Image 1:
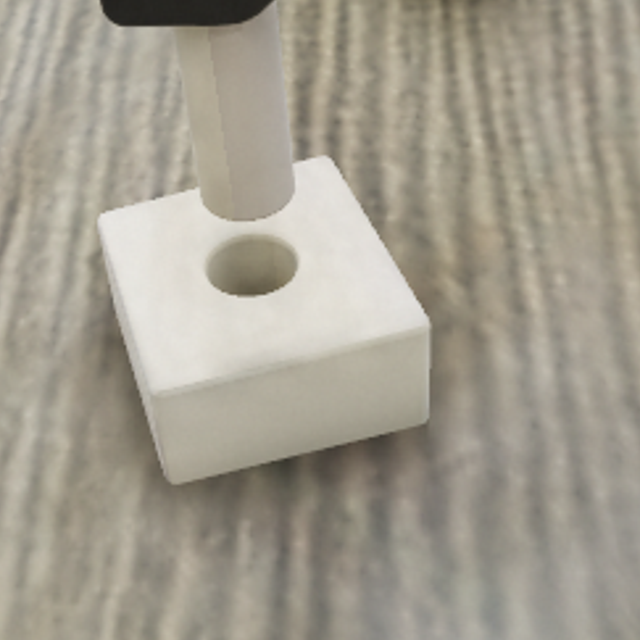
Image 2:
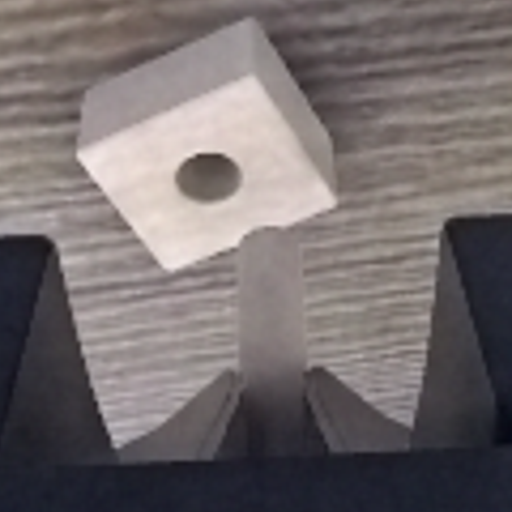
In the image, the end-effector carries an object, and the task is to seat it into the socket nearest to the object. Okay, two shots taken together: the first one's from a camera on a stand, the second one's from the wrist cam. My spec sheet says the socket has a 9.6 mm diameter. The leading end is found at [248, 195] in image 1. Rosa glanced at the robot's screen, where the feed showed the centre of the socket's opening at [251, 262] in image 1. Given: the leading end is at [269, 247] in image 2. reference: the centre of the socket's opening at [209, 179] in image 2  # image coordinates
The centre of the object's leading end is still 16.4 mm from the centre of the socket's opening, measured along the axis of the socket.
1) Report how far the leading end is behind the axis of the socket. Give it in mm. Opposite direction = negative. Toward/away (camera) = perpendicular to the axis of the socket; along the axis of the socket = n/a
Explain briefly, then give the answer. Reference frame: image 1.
Image 1: leading end at [248, 195], socket at [251, 262]
Image 2: leading end at [269, 247], socket at [209, 179]
Let g be the gap along the axis, d the offset away from image 1's camera, and s the offset to the right in image 1
s ≈ 0.4 mm
In image 1 it looks 6.3 mm out along the axis: 0.74 g + 0.67 d = 6.3
In image 2 it looks 8.3 mm across the axis (right is positive): -0.96 d - 0.28 s = 8.3
Solving: g = 16.4 mm, d = -8.8 mm
=> -8.8
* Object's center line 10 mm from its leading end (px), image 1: [237, 107]
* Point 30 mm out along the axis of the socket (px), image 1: [225, 23]
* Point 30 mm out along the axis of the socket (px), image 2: [207, 341]
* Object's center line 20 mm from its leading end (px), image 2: [271, 369]
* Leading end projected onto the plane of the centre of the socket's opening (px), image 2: [265, 165]
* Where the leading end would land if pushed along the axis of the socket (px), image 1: [261, 318]
